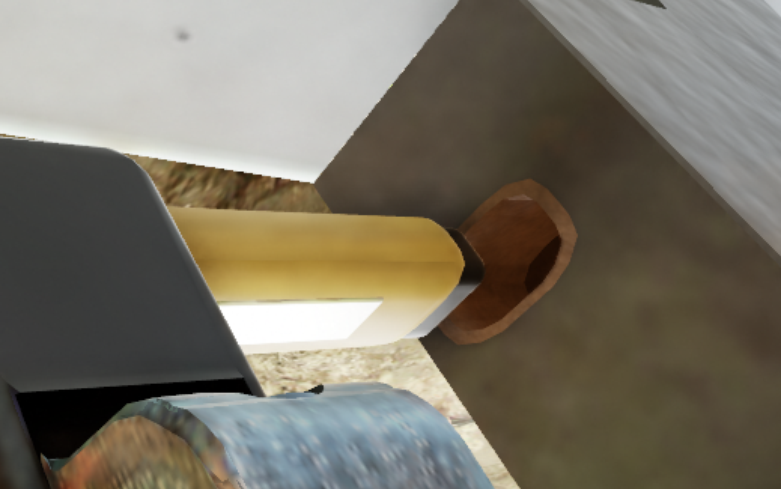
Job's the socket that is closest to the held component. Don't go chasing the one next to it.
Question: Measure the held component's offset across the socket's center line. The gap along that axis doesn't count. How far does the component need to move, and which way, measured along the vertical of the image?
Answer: 1.7 mm toward the top
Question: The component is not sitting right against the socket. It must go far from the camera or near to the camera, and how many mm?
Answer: Near to the camera, by 4.6 mm.
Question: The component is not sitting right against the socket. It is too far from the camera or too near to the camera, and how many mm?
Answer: Too far from the camera, by 4.6 mm.
